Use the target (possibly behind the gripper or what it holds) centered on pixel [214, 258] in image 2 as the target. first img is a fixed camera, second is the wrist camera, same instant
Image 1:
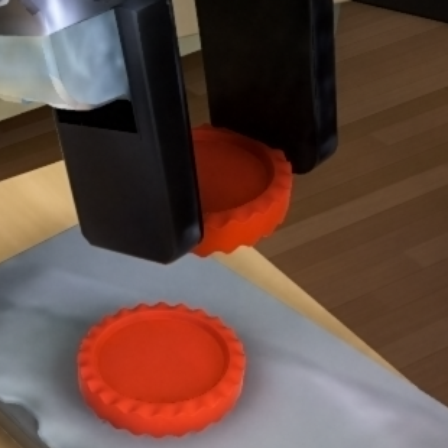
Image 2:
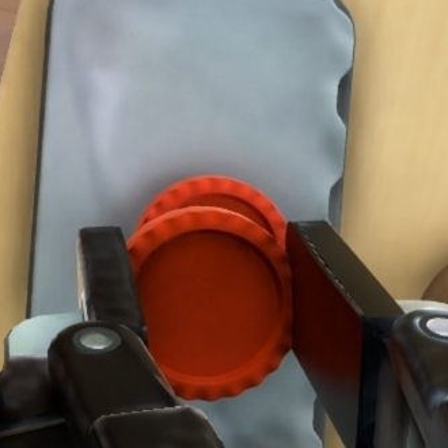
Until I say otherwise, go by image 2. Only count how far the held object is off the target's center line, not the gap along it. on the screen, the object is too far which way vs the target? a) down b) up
a
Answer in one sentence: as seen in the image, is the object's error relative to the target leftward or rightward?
Its error is leftward.
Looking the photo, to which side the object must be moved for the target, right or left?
Right
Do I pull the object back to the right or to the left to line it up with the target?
right
